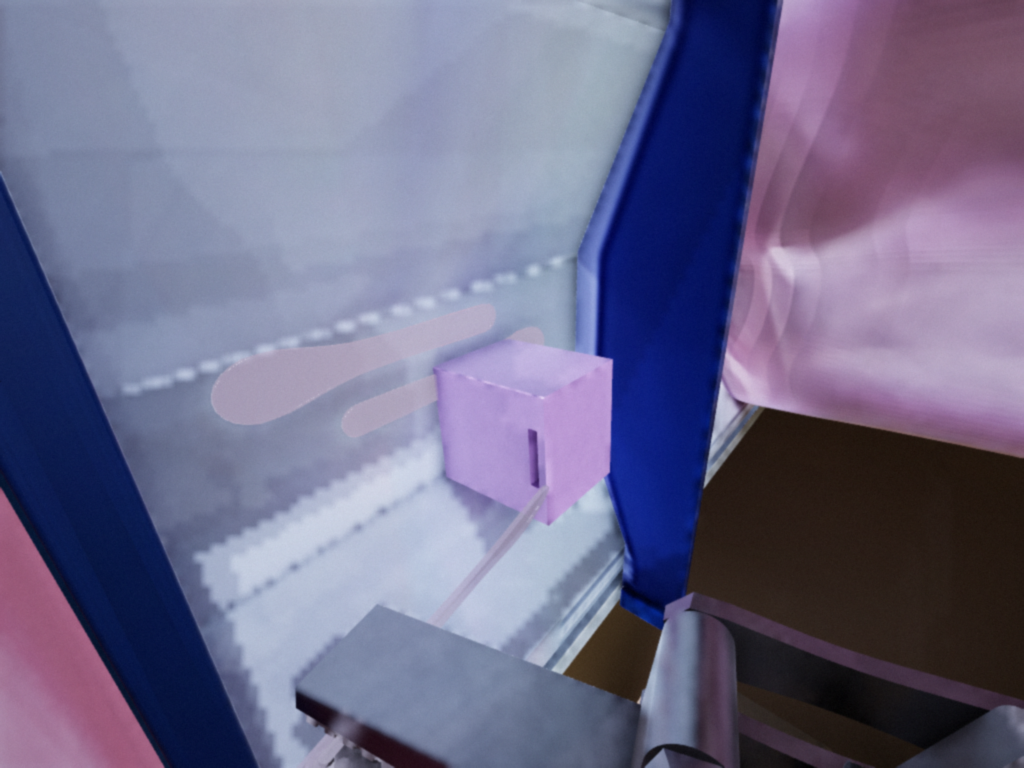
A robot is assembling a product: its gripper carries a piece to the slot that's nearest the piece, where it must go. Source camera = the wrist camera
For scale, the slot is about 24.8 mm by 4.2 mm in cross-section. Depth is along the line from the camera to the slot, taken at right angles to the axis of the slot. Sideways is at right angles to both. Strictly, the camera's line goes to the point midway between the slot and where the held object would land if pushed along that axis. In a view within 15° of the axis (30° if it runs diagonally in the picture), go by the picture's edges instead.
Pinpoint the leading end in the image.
(543, 497)
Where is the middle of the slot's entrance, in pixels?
(533, 459)
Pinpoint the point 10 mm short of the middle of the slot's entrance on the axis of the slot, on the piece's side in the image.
(516, 470)
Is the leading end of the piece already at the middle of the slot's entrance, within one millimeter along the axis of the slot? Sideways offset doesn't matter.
yes
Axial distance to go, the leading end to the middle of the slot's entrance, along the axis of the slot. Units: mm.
0 mm
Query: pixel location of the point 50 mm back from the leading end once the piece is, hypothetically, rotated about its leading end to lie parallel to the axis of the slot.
(446, 574)
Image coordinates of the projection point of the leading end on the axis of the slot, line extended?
(532, 459)
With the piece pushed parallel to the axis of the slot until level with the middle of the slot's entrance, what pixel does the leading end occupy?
(544, 496)
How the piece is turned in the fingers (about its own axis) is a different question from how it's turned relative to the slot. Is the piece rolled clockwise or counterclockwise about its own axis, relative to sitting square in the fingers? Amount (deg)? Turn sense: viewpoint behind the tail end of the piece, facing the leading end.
clockwise, 16 degrees
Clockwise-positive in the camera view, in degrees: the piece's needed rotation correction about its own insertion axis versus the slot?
-22°
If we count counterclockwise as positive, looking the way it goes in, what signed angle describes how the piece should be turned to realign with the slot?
22°
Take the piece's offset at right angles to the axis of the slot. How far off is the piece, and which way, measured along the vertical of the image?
14 mm toward the bottom
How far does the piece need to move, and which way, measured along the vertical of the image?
14 mm toward the top
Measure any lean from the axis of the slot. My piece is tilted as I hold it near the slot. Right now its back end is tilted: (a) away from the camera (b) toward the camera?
b
